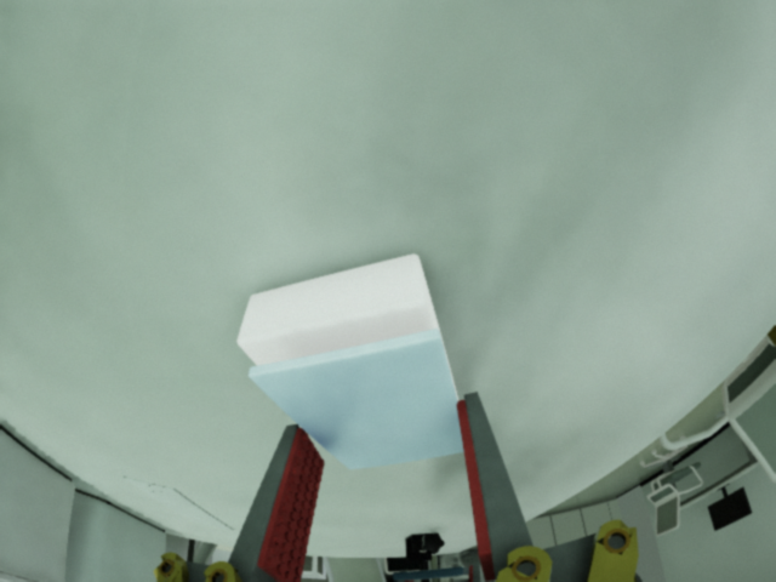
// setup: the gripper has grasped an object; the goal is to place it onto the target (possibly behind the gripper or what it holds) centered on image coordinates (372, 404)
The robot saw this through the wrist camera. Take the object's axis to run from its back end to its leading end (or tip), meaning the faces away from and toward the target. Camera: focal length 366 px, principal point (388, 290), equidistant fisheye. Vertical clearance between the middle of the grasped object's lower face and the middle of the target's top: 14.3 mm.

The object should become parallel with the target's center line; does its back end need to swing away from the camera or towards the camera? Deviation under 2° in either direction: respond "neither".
neither
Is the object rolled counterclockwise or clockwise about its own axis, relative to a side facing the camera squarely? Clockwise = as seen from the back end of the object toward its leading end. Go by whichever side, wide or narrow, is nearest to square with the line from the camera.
Counterclockwise
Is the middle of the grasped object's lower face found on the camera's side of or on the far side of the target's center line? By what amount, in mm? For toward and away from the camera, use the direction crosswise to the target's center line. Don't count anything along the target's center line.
16.4 mm to the camera's side
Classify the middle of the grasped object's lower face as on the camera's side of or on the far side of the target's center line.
Camera's side
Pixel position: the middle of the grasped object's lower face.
(380, 416)
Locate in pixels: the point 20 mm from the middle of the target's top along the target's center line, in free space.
(373, 448)
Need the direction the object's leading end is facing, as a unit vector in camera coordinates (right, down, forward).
[-0.06, -0.69, 0.73]
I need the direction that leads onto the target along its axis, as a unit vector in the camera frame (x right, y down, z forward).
[-0.04, -0.69, 0.73]
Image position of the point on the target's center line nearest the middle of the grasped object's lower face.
(372, 435)
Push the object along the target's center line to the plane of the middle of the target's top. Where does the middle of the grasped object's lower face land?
(379, 383)
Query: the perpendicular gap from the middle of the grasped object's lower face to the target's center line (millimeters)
16.6
